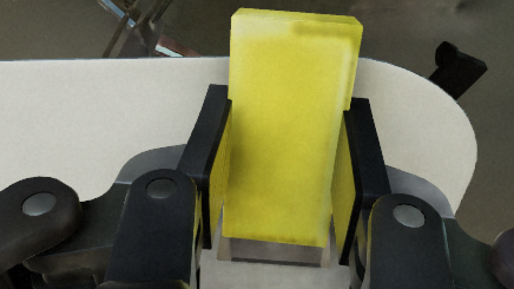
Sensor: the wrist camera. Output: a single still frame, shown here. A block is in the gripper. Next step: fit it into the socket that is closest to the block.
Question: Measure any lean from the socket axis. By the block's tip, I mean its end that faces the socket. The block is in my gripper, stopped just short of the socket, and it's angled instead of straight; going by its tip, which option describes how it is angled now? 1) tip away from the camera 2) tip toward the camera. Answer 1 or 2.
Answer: 2

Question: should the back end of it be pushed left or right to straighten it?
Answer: left

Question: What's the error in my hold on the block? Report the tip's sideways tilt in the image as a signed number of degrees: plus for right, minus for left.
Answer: -5°
